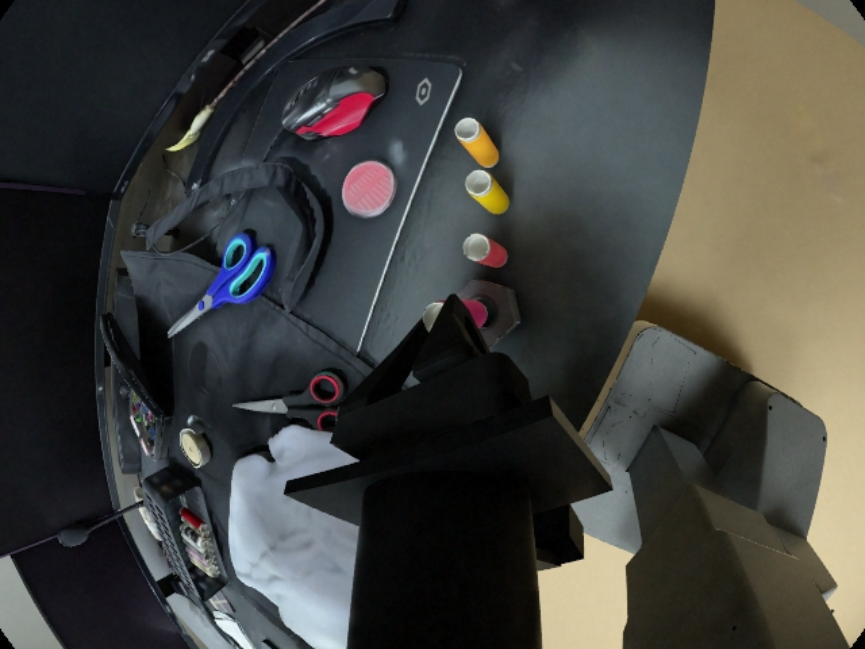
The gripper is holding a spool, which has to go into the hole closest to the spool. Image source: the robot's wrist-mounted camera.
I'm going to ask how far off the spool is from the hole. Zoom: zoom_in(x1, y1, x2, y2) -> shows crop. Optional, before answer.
zoom_in(410, 240, 550, 380)
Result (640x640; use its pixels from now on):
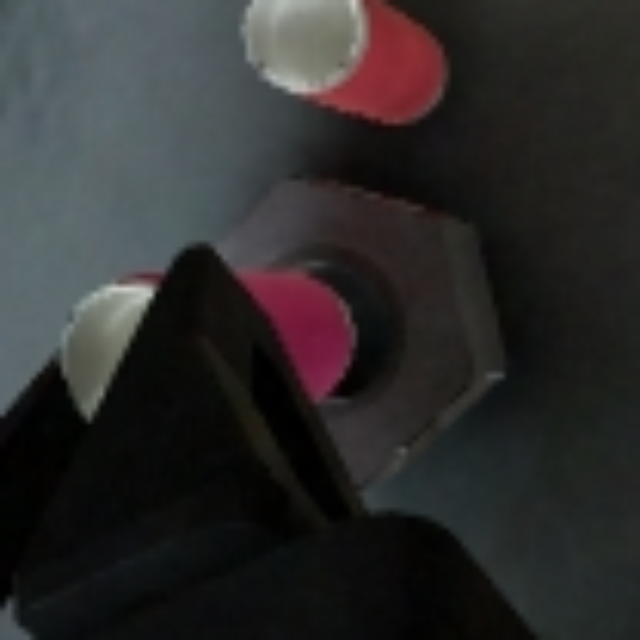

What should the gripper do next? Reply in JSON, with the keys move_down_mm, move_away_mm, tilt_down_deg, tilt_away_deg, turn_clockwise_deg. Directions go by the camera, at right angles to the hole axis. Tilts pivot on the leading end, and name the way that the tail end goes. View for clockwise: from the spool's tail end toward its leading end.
{"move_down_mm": -0.3, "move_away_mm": 2.0, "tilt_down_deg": 0, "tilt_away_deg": -2, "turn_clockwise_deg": 0}

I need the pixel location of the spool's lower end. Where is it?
(296, 338)

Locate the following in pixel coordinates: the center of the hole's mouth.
(322, 332)

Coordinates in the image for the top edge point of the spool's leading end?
(287, 277)

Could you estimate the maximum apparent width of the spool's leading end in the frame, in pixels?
123 px

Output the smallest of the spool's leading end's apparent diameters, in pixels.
114 px

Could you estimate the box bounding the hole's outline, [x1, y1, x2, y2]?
[255, 261, 390, 403]

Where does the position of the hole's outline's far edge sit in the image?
(255, 342)

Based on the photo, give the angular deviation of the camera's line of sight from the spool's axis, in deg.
18°

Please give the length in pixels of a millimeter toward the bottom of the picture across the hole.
6.7

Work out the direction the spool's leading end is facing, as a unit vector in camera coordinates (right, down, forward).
[0.42, -0.07, 0.90]

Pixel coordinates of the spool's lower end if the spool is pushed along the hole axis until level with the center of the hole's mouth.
(334, 332)
